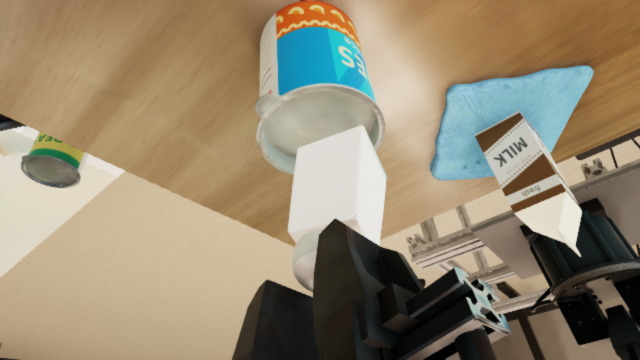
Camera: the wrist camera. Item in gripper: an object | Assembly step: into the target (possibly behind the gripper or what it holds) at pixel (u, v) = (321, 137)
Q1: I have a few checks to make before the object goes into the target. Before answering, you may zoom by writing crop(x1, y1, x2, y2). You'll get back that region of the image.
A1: crop(220, 70, 460, 310)
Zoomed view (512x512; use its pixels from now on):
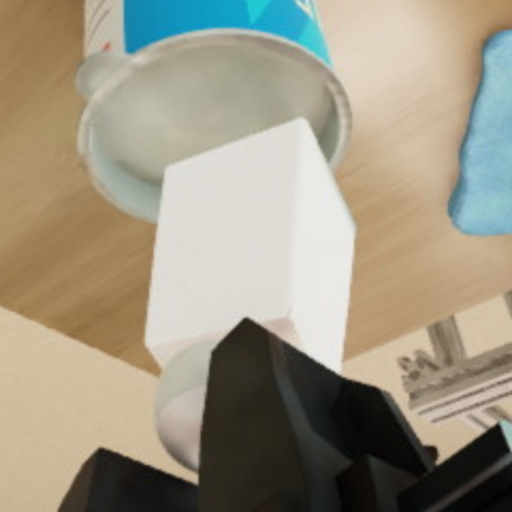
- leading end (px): (258, 196)
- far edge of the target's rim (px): (229, 221)
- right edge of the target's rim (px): (340, 126)
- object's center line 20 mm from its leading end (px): (253, 248)
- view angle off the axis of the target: 46 degrees
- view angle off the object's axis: 34 degrees
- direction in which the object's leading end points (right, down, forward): [0.10, -0.60, 0.80]
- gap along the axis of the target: 15.2 mm
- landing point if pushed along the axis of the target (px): (250, 150)

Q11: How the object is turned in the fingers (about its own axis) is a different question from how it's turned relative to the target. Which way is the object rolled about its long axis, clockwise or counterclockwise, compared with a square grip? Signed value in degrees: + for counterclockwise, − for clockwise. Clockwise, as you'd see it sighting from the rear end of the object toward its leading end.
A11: -31

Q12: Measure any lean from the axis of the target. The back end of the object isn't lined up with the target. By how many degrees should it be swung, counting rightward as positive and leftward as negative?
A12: +9°

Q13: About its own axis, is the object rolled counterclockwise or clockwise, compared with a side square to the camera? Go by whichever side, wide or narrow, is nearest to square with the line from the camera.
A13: counterclockwise

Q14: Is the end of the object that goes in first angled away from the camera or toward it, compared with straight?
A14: away

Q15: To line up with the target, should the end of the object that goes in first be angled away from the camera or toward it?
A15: toward

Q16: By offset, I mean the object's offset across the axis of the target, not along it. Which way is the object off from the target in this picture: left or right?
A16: right

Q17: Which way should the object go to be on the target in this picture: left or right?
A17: left

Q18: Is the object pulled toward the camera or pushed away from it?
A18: pushed

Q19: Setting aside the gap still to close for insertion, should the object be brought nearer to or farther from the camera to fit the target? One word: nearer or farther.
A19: nearer
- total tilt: 19 degrees
